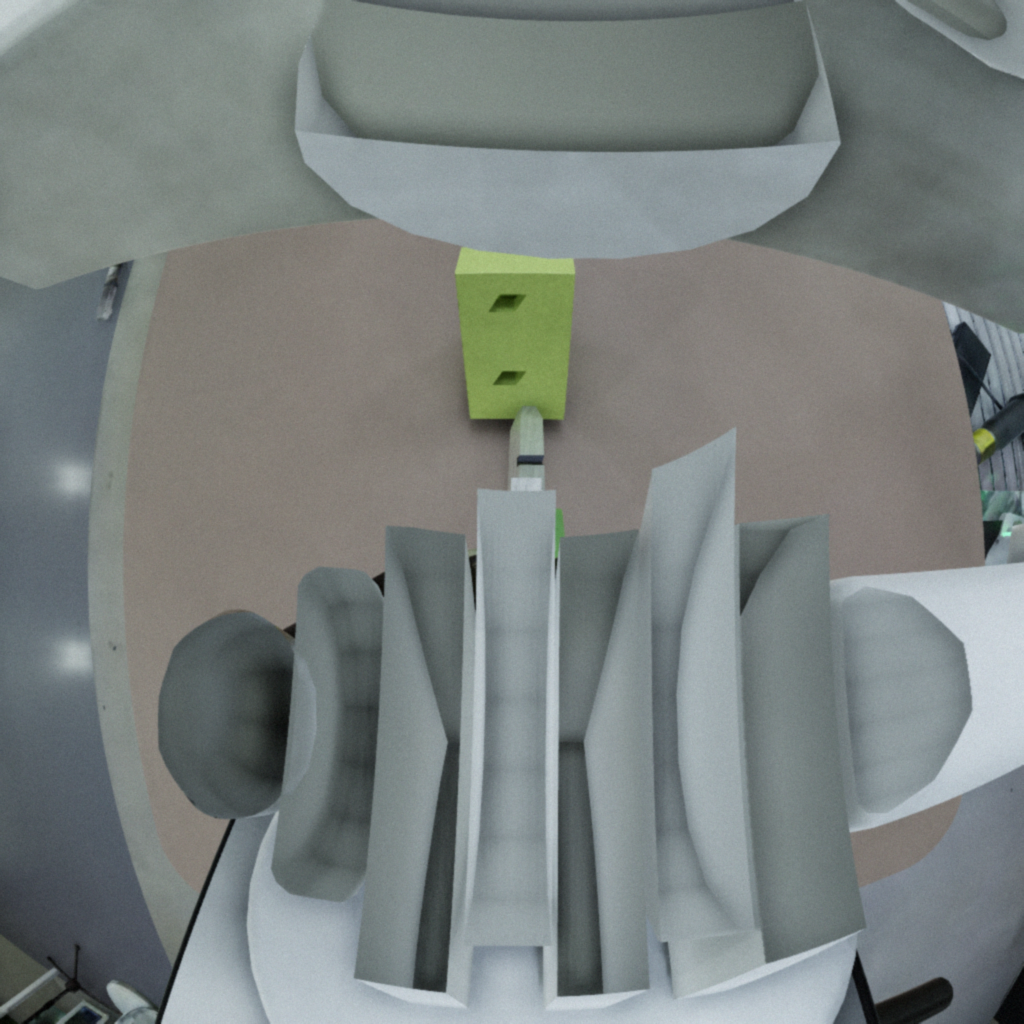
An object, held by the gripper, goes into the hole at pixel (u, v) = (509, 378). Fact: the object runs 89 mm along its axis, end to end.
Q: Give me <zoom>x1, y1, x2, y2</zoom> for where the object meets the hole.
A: <zoom>420, 340, 620, 540</zoom>
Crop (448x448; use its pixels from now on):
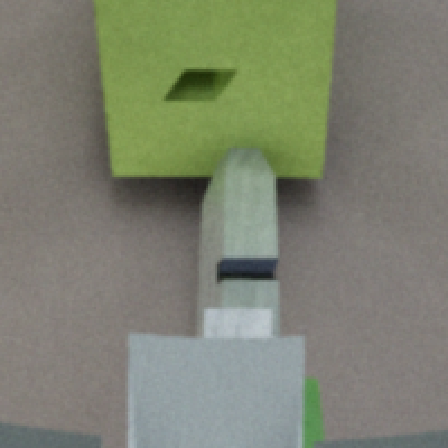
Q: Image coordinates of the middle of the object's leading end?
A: (238,154)
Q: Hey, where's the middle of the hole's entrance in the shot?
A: (199,85)
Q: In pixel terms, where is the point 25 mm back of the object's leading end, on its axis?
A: (238,229)
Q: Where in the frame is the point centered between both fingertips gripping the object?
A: (235,431)
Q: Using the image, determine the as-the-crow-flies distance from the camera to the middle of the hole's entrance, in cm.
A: 23.4 cm
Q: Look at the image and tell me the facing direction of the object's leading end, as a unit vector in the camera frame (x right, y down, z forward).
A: [0.03, -0.75, 0.66]
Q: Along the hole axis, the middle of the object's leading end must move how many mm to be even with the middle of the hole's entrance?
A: 0.9 mm
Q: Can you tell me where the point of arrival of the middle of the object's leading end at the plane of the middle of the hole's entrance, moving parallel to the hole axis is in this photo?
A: (238,152)
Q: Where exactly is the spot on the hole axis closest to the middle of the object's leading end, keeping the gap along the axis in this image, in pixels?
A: (199,88)
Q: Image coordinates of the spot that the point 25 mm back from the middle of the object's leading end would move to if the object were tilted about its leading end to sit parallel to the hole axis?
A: (237,240)
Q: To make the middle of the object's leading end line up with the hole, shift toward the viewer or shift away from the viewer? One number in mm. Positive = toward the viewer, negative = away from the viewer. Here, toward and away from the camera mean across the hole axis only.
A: 18.6
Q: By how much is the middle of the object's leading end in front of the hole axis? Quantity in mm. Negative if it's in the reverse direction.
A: -18.6
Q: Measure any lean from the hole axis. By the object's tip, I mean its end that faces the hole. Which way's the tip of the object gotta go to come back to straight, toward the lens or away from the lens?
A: Toward
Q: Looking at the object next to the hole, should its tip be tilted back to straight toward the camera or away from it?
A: Its tip should be tilted back toward the camera.
